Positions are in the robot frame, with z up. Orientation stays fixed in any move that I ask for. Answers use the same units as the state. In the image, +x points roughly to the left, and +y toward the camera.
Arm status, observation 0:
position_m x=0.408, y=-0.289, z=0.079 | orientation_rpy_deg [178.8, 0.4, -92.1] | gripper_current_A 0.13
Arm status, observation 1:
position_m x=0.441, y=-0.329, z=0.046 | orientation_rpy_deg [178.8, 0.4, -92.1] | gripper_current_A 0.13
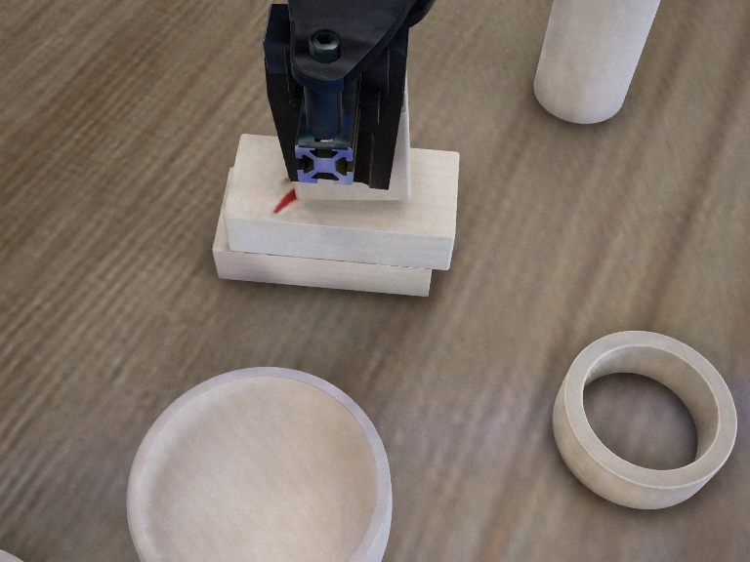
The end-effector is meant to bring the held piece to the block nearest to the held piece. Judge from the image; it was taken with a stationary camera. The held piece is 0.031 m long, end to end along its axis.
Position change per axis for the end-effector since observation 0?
x=0.033, y=-0.040, z=-0.033
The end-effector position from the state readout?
x=0.441, y=-0.329, z=0.046
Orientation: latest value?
[178.8, 0.4, -92.1]
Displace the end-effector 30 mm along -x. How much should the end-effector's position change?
x=-0.030, y=0.000, z=0.000
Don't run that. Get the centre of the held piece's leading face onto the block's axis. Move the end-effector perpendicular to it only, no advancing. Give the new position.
x=0.443, y=-0.324, z=0.046
